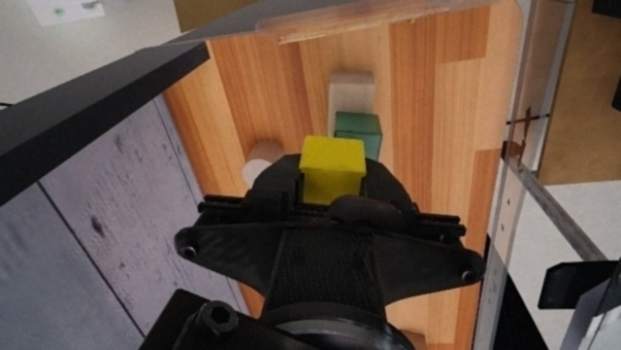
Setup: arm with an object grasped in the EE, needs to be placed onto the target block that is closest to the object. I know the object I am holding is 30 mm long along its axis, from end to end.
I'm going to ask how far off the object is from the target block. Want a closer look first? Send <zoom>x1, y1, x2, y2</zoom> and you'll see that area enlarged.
<zoom>250, 50, 420, 220</zoom>
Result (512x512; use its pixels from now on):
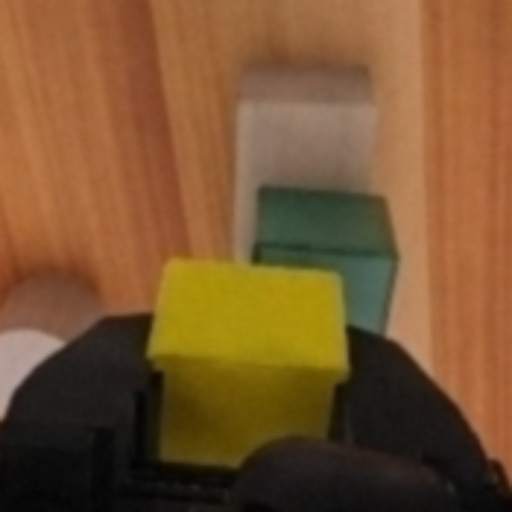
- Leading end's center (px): (246, 334)
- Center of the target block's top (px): (317, 314)
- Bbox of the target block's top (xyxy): [240, 241, 402, 381]
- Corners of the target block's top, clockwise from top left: (253, 241), (402, 254), (378, 381), (240, 368)
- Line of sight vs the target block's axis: 28.7 deg
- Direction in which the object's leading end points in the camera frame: [0.08, -0.55, 0.83]
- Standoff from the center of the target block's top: 25.5 mm
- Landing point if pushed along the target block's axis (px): (250, 269)
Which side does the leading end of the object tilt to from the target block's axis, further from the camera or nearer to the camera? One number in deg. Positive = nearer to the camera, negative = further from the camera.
+0.9
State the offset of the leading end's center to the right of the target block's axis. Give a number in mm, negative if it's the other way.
-13.0
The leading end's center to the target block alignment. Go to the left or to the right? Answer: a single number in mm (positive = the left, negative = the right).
-13.0
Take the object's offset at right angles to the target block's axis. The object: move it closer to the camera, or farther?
Farther
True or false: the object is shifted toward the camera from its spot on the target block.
True
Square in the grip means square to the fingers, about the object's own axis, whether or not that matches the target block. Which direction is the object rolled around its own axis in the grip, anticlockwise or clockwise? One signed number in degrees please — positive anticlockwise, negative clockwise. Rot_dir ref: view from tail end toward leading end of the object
-0.5
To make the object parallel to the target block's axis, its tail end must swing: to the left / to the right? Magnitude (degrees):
Left, 0.2 deg
